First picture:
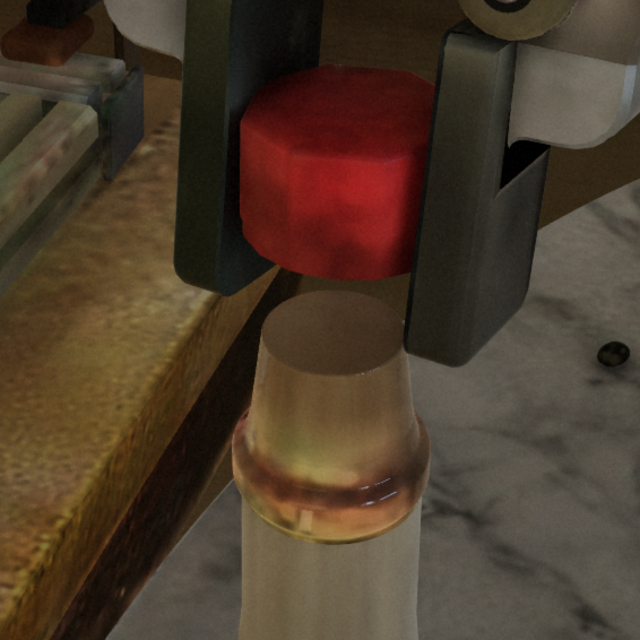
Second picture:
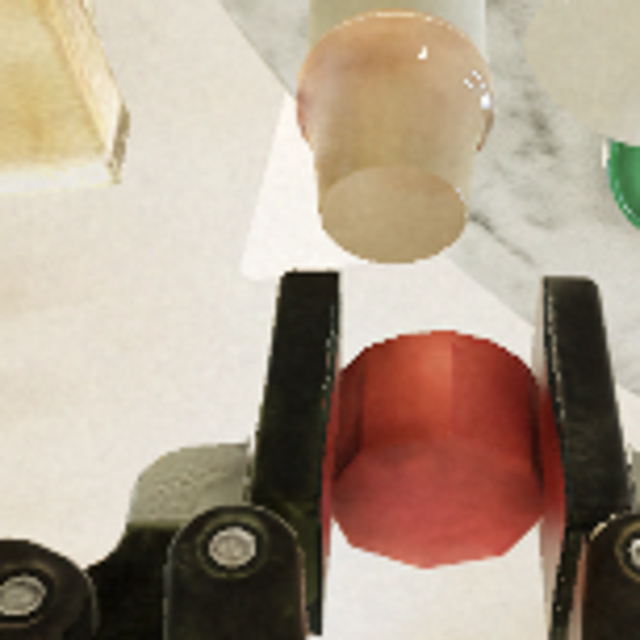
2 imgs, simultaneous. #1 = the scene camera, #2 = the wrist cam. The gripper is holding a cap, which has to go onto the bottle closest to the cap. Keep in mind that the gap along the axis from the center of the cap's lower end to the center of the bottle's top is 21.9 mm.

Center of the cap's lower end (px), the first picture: [349, 224]
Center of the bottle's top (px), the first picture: [333, 331]
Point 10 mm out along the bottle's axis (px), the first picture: [334, 264]
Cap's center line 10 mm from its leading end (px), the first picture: [352, 145]
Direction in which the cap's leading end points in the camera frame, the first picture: [-0.02, 0.89, 0.45]
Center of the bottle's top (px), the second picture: [393, 217]
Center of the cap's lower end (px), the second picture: [436, 401]
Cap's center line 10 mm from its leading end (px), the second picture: [435, 472]
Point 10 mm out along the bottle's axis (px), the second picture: [391, 279]
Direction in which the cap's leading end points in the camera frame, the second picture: [0.00, -0.68, 0.73]
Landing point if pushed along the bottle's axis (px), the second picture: [436, 258]
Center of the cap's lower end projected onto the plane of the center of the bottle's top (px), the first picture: [345, 376]
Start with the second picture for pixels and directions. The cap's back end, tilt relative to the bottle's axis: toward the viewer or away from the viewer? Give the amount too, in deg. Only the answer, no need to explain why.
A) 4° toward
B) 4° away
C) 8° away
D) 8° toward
A
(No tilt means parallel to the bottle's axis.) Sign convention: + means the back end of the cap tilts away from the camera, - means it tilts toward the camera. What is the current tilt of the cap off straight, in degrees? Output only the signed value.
-4
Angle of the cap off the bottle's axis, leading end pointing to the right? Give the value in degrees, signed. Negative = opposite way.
0
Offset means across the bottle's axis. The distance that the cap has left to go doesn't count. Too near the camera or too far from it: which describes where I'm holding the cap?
Too far from it.
